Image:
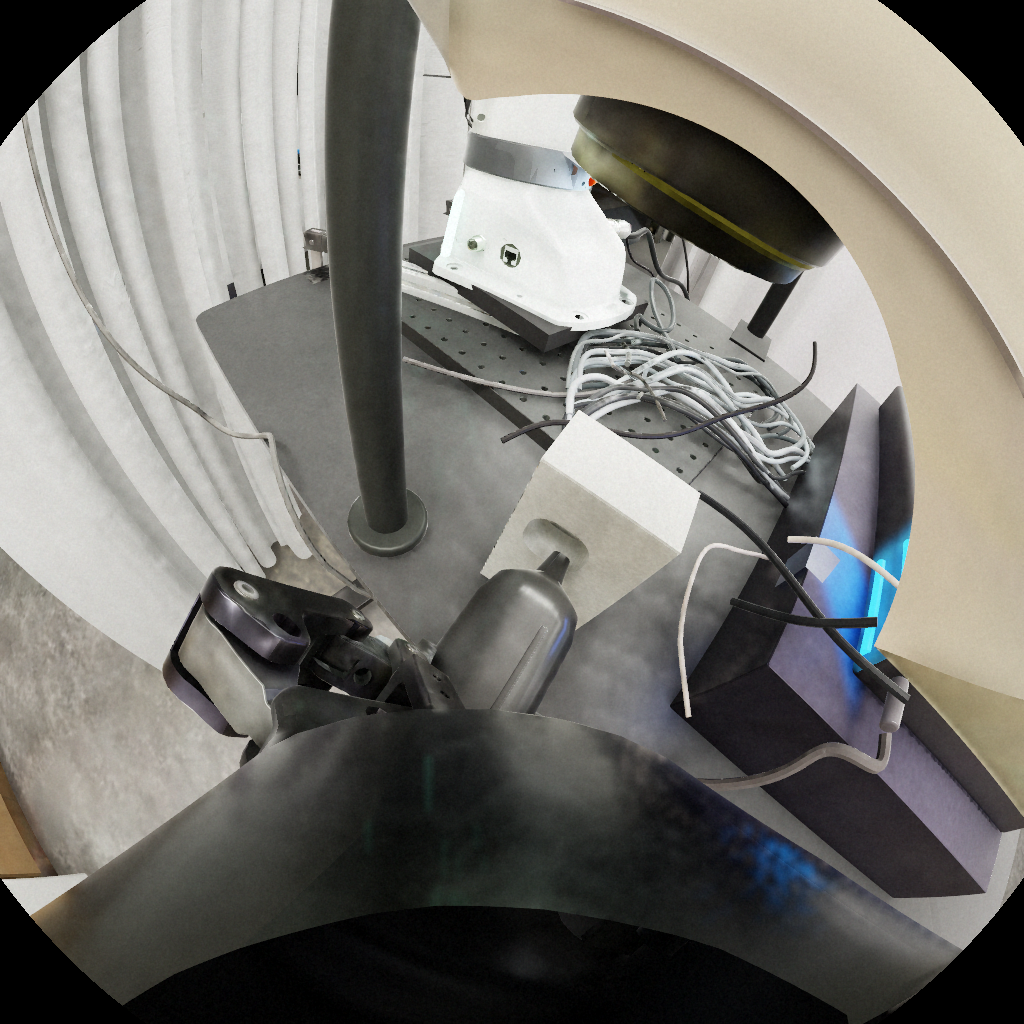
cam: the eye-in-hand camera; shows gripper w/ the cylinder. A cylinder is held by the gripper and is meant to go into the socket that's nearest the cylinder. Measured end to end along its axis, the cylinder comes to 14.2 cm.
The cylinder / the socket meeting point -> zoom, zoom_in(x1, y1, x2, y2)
zoom_in(400, 410, 700, 710)
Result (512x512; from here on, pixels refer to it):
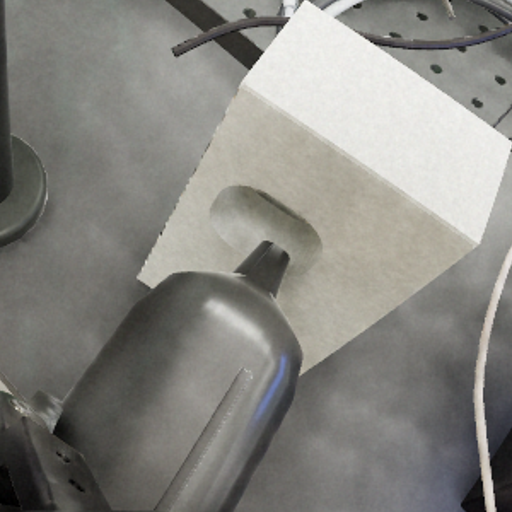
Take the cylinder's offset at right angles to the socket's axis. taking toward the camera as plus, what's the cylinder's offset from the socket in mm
-2.2 mm
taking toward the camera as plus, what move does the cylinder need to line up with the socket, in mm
+2.2 mm
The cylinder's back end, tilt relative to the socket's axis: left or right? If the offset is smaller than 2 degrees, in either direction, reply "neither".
neither
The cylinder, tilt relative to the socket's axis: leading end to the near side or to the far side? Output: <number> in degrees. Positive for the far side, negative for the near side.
-1
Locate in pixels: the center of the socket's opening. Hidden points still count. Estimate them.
(264, 232)
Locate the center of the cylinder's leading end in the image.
(273, 253)
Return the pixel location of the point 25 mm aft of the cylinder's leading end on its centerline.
(229, 324)
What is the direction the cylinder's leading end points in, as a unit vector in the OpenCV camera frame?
[0.50, -0.67, 0.55]
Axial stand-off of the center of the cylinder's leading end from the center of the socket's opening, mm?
2.8 mm
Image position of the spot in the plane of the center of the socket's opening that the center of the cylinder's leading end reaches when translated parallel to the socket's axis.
(277, 246)
